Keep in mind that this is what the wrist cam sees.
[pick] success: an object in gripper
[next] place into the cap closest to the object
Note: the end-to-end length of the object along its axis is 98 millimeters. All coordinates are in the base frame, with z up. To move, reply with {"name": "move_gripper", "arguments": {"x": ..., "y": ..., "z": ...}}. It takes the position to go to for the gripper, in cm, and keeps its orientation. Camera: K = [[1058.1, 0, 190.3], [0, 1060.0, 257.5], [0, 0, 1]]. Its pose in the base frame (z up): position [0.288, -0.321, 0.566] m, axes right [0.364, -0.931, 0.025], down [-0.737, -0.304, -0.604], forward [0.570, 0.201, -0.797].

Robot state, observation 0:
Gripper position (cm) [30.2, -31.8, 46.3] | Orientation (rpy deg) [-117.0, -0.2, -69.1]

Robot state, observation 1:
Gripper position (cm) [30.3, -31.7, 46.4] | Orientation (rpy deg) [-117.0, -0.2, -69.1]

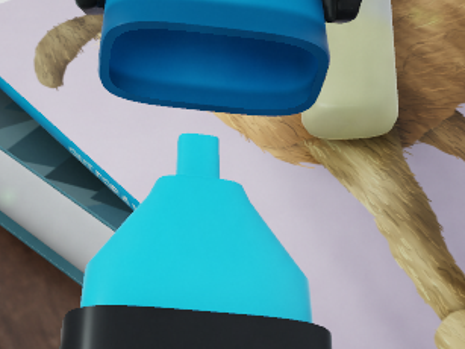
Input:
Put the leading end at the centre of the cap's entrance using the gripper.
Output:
{"name": "move_gripper", "arguments": {"x": 31.2, "y": -31.5, "z": 46.5}}
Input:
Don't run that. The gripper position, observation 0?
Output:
[30.2, -31.8, 46.3]
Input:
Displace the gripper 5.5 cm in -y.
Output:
{"name": "move_gripper", "arguments": {"x": 30.3, "y": -37.2, "z": 46.4}}
